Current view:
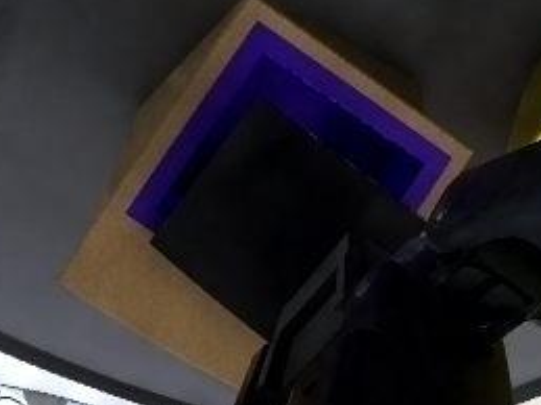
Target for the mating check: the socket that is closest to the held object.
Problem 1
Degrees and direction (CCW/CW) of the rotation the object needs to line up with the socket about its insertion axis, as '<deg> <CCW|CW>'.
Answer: 2 CCW
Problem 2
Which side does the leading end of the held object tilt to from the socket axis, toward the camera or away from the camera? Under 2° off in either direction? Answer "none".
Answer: Away
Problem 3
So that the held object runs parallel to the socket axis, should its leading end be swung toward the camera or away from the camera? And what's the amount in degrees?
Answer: Toward, 8°
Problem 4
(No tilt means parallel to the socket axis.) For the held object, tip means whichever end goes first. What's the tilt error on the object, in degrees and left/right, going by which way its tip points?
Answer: 10° right
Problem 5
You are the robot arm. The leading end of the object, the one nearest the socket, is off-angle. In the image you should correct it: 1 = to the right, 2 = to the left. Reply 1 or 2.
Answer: 2
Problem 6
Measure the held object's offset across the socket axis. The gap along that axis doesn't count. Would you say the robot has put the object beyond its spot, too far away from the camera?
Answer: Yes
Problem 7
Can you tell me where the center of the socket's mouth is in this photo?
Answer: (292, 189)
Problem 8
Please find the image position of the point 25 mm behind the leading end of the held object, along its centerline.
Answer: (271, 259)
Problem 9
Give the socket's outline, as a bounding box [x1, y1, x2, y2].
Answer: [154, 51, 426, 310]
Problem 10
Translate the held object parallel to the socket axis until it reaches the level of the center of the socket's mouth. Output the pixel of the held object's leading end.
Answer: (280, 222)
